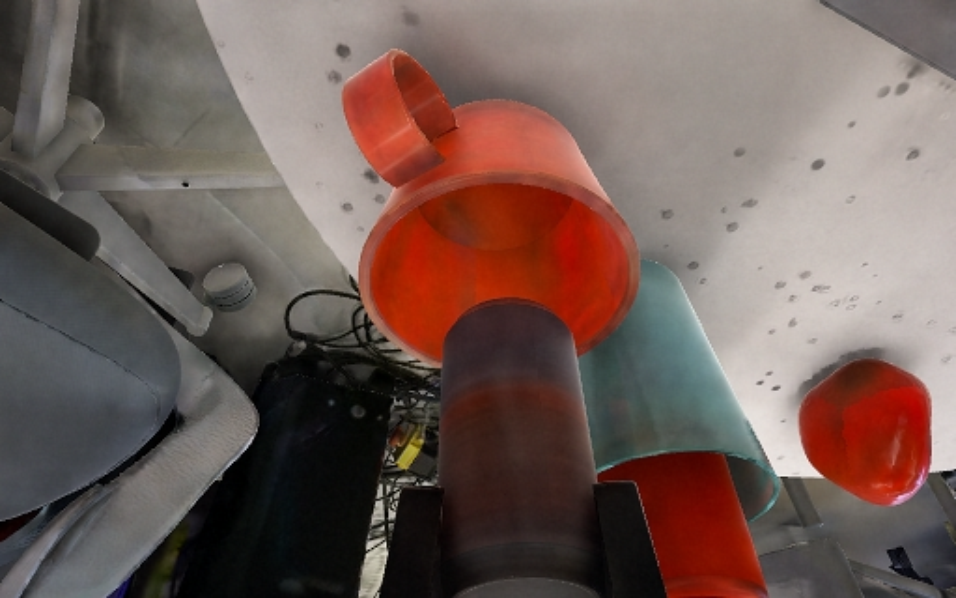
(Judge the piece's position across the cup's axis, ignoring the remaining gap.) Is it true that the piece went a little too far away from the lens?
Yes

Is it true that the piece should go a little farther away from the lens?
No

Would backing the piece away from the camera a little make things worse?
Yes

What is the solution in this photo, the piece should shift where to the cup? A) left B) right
A
